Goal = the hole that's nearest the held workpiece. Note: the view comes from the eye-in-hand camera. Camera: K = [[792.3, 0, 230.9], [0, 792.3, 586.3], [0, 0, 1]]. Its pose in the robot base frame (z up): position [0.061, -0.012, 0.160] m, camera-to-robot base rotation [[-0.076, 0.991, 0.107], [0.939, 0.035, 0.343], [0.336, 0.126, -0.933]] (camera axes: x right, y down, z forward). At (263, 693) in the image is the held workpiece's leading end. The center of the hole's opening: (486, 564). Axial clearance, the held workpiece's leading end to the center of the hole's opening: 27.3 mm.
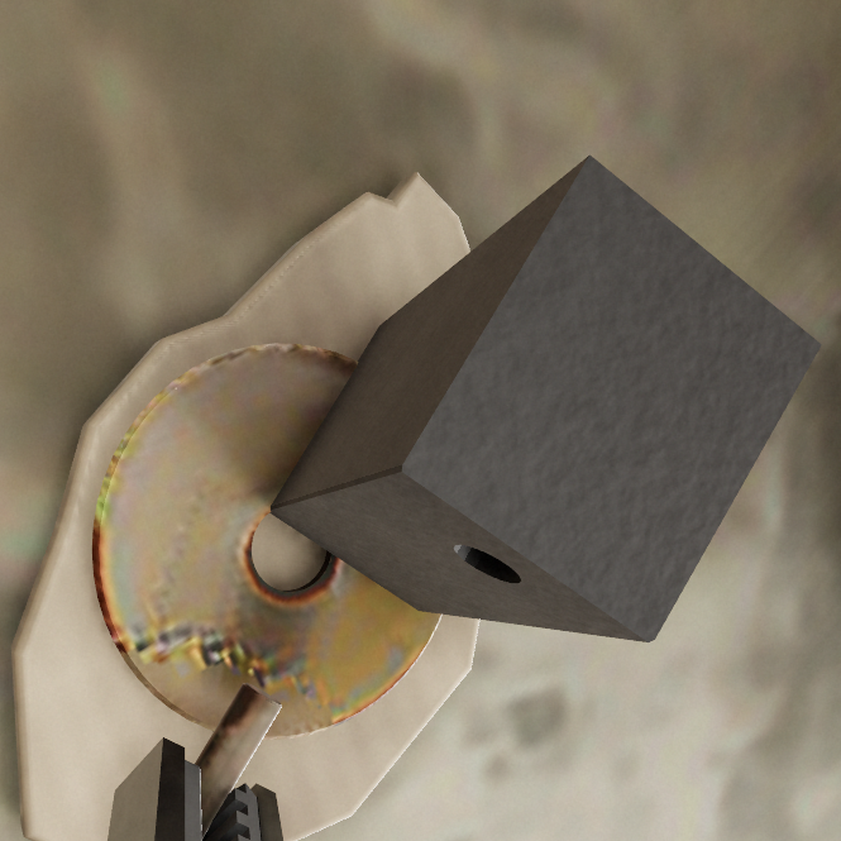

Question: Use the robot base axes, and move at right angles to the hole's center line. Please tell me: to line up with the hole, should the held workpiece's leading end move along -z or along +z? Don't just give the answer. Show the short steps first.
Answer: Move right ≈ 16.0 mm, along [0.42, 0.75, 0.51]
Move farther from the camera ≈ -16.4 mm, along [0.25, 0.45, -0.86]
z: 16.0 × 0.51 + -16.4 × -0.86 = 22.3 mm
Answer: +z

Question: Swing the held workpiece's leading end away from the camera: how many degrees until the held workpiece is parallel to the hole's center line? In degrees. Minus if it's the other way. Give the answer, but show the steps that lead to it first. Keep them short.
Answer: Leading end at (263, 693)
10 mm back along its center line: (226, 754)
If it were straight, that would be at (226, 754)
The difference has a component of 0.8 px farther from the camera
At about 0.92 px/mm, that's 0.8 / 0.92 = 0.9 mm
Its back end leans asin(0.9 / 10) = 5° that way, so its leading end points closer to the camera
Answer: +5

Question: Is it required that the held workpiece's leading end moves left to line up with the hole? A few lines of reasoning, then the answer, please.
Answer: Leading end at (263, 693), hole at (486, 564)
Gap along the axis ≈ 27.3 mm
Pushed straight in, it lands at (362, 529)
Its miss has a component of 123.7 px left
Scale that way ≈ 7.75 px/mm
Offset = 123.7 / 7.75 = 16.0 mm
Answer: no

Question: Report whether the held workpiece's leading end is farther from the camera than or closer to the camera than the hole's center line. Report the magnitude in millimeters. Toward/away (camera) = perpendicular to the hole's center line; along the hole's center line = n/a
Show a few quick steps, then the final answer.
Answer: Leading end at (263, 693), hole at (486, 564)
Gap along the axis ≈ 27.3 mm
Pushed straight in, it lands at (362, 529)
Its miss has a component of 29.8 px farther from the camera
Scale that way ≈ 1.82 px/mm
Offset = 29.8 / 1.82 = 16.4 mm
Answer: 16.4 mm farther

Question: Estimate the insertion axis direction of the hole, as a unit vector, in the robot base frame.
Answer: [-0.87, 0.49, 0.00]

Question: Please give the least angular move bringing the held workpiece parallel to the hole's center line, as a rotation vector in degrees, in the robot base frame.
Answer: [-2, -4, -2]

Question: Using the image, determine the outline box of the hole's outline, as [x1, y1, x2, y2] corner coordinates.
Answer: [453, 544, 520, 583]

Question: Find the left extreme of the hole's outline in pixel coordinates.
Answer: (453, 545)

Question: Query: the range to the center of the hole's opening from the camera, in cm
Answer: 9.9 cm

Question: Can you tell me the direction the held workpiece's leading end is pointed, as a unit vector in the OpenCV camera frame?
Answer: [0.51, -0.86, -0.01]
